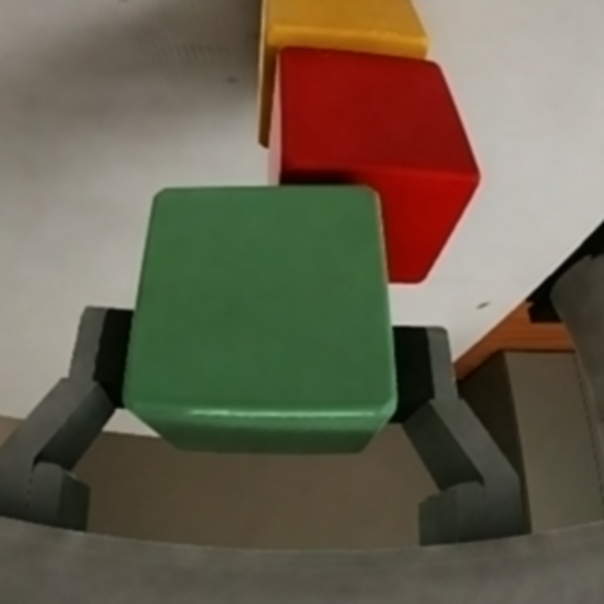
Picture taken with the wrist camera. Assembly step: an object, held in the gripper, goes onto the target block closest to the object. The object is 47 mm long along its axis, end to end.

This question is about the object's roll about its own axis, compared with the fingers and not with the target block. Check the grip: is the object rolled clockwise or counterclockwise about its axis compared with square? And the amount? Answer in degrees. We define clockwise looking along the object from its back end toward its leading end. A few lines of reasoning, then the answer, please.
Across its leading end, its midline runs from (174, 242) to (365, 242)
Square in the fingers, that would run from (172, 236) to (363, 248)
So it's rolled about 7° counterclockwise
Answer: 7° counterclockwise

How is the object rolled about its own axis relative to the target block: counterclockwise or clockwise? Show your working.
Across its leading end, its midline runs from (174, 242) to (365, 242)
Matched to the target block, that would run from (172, 237) to (364, 247)
So it's rolled about 6° counterclockwise
Answer: Counterclockwise

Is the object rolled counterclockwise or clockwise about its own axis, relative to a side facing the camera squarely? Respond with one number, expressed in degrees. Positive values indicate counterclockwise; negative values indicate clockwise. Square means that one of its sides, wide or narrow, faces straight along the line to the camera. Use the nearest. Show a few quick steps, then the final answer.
Across its leading end, its midline runs from (174, 242) to (365, 242)
Square to the camera, that would run from (173, 240) to (365, 245)
So it's rolled about 3° counterclockwise
Answer: 3

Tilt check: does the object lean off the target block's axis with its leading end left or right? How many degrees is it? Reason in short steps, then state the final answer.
Leading end at (269, 242)
30 mm back along its center line: (266, 360)
If it were straight, that would be at (268, 356)
The difference has a component of 3.7 px left
At about 4.62 px/mm, that's 3.7 / 4.62 = 0.8 mm
Its back end leans asin(0.8 / 30) = 2° that way, so its leading end points right
Answer: 2° right

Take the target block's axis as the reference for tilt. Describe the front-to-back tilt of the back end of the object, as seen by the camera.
Leaning away from the camera

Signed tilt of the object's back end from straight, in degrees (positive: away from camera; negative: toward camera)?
+4°

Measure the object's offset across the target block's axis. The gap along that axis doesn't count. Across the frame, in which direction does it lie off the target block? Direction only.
left

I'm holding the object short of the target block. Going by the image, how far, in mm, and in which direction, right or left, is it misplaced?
23.8 mm, left

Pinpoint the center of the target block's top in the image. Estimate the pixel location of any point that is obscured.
(365, 235)

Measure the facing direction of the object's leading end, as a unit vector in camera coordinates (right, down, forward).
[0.03, -0.86, 0.51]

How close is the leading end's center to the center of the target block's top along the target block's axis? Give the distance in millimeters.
2.3 mm

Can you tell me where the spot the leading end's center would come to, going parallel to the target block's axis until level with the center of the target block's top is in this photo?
(269, 234)
